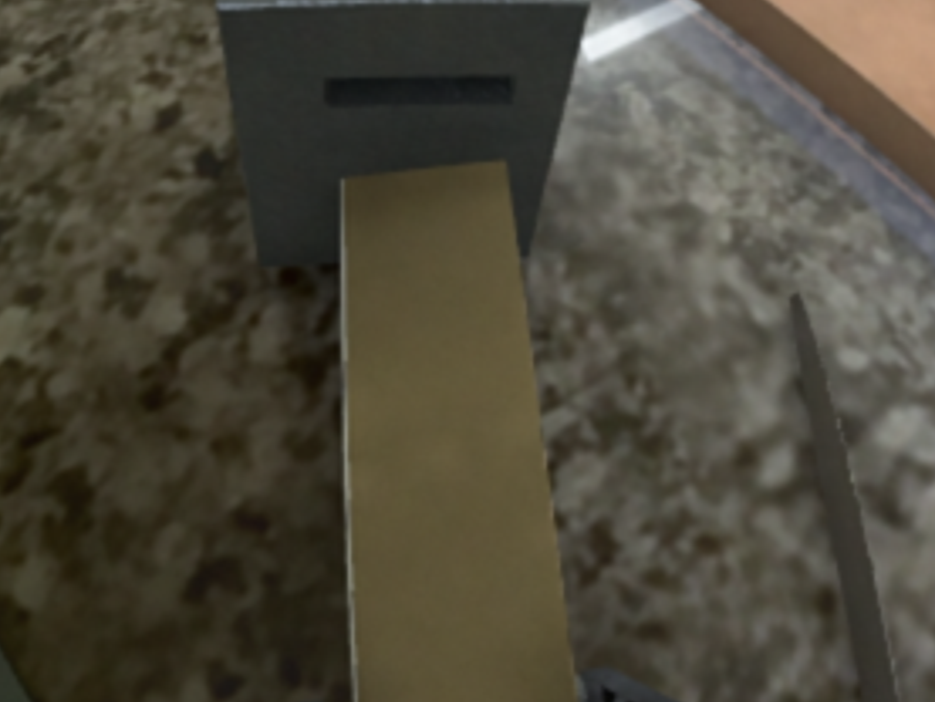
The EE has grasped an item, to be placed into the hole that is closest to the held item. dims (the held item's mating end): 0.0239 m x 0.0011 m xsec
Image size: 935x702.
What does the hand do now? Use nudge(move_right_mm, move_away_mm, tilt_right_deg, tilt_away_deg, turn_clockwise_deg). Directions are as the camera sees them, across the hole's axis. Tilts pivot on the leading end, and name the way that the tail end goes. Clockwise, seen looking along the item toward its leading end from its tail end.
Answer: nudge(0.2, -0.4, 0, 8, 8)

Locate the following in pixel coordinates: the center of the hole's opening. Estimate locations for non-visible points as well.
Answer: [419, 90]

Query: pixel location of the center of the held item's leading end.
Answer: [423, 170]

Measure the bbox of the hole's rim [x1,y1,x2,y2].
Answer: [322, 75, 516, 107]

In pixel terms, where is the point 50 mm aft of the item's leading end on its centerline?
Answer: [445, 480]

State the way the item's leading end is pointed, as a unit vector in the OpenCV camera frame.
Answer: [-0.11, -0.86, 0.50]

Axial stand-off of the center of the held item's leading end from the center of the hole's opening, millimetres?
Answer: 15.1 mm

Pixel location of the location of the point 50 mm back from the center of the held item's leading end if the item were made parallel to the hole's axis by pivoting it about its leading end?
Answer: [448, 502]

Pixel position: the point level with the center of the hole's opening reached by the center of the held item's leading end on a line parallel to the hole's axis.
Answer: [418, 92]
